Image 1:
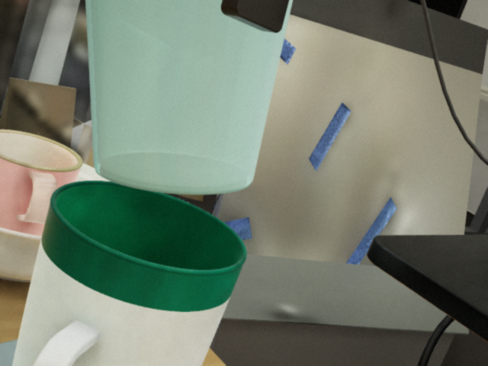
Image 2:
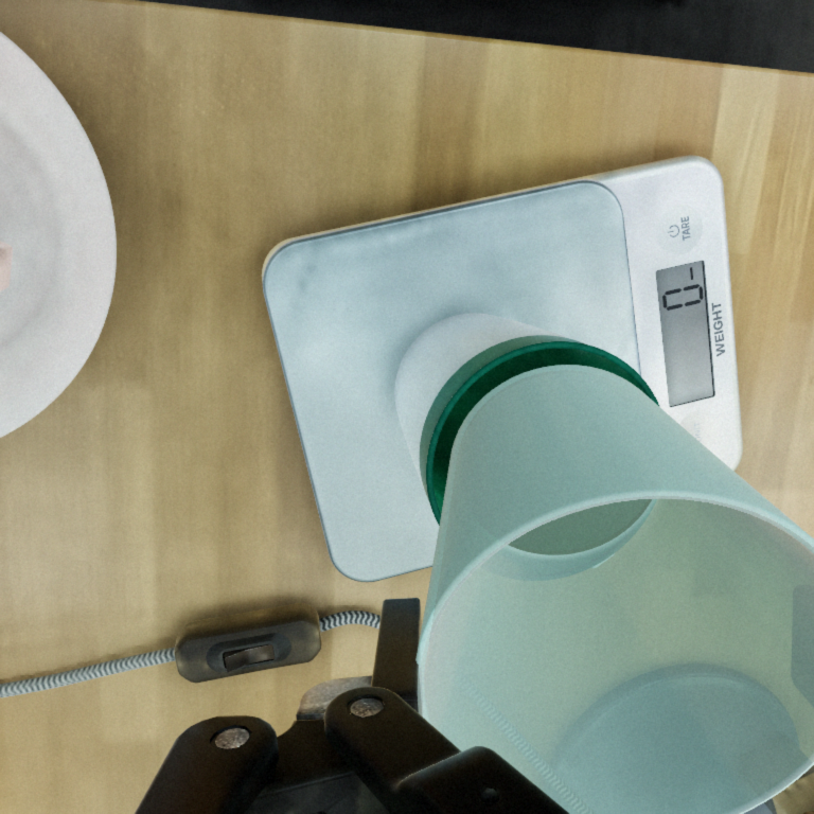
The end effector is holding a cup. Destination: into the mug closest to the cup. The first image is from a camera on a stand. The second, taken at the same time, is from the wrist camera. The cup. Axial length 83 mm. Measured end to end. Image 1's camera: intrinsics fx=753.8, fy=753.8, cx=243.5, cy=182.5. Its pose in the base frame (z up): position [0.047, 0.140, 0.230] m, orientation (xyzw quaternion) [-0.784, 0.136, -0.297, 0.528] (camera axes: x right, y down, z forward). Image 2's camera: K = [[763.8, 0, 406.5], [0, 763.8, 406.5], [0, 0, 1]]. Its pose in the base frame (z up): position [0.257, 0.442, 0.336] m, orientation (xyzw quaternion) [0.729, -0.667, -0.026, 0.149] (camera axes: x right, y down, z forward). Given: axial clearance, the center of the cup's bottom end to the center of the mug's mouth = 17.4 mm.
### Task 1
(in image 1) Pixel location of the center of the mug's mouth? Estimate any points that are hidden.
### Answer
(151, 222)
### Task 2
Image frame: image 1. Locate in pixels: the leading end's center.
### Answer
(174, 175)
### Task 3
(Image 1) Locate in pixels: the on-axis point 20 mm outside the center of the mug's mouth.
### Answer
(167, 172)
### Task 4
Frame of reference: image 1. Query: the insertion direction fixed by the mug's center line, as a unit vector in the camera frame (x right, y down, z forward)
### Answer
[-0.32, 0.91, 0.27]
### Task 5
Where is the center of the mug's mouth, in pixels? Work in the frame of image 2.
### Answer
(550, 466)
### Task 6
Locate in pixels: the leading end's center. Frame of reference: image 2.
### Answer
(558, 464)
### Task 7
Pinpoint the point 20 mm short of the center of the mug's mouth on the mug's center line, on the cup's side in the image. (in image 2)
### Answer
(575, 491)
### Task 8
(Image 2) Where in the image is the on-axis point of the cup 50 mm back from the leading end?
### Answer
(596, 574)
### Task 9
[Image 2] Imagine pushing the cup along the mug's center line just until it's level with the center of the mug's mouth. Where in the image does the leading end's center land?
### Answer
(537, 445)
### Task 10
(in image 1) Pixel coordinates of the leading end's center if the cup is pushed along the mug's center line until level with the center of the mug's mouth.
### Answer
(160, 217)
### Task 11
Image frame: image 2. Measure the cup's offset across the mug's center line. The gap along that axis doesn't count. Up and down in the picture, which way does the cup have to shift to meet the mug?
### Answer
Down
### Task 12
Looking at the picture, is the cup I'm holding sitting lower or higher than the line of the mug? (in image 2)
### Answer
higher
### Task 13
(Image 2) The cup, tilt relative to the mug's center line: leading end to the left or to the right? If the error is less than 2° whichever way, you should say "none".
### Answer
Right
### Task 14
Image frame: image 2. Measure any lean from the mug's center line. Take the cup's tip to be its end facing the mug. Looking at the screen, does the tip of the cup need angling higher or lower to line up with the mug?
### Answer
Lower
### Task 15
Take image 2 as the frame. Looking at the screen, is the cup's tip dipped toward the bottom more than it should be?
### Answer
No
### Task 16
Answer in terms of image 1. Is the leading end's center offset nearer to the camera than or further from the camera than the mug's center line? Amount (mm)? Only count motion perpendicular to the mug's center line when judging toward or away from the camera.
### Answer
Further, 7.6 mm
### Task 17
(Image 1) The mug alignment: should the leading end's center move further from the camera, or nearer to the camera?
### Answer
Nearer
